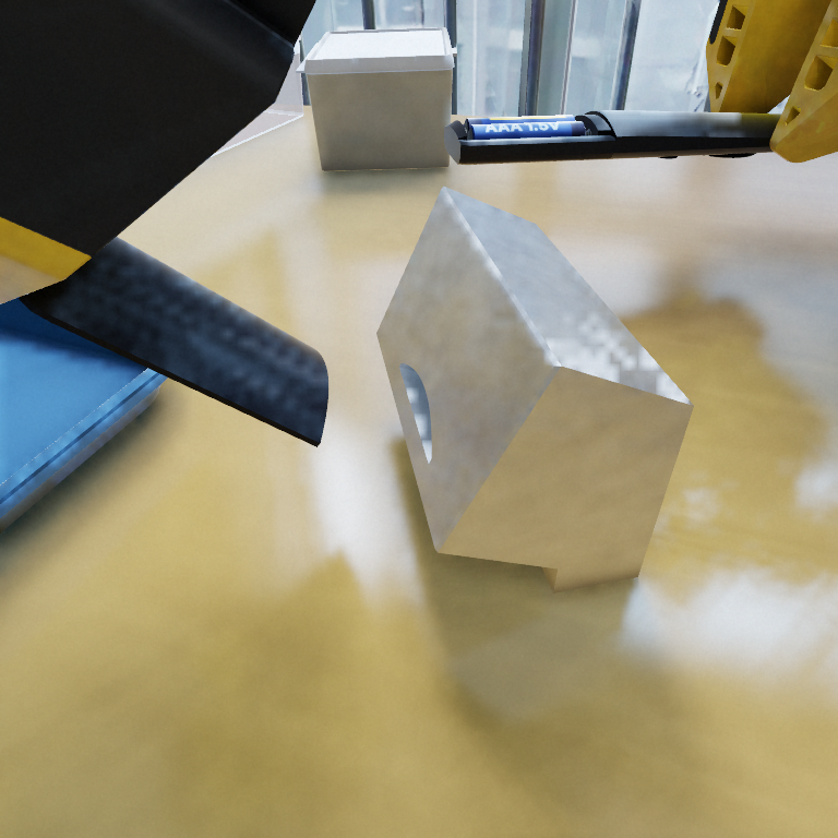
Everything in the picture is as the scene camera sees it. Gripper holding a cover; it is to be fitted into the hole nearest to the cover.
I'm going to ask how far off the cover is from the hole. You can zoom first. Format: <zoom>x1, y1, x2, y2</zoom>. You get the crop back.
<zoom>0, 80, 500, 580</zoom>
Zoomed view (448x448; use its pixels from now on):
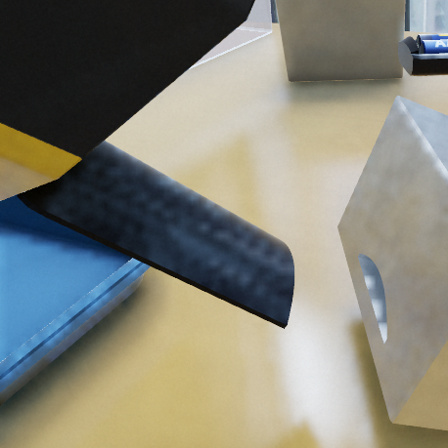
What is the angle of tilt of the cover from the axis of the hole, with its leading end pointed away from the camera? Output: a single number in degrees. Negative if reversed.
8.2
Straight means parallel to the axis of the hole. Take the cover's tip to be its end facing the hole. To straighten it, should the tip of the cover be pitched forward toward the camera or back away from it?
The tip should be pitched forward toward the camera.
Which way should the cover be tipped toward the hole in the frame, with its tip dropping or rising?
rising
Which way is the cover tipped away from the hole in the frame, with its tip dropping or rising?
dropping
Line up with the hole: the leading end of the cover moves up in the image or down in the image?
up
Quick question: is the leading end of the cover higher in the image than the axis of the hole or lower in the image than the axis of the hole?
lower
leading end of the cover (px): [287, 272]
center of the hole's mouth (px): [375, 286]
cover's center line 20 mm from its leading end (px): [214, 234]
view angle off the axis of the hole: 66.8°
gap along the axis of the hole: 23.6 mm
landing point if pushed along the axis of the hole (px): [372, 293]
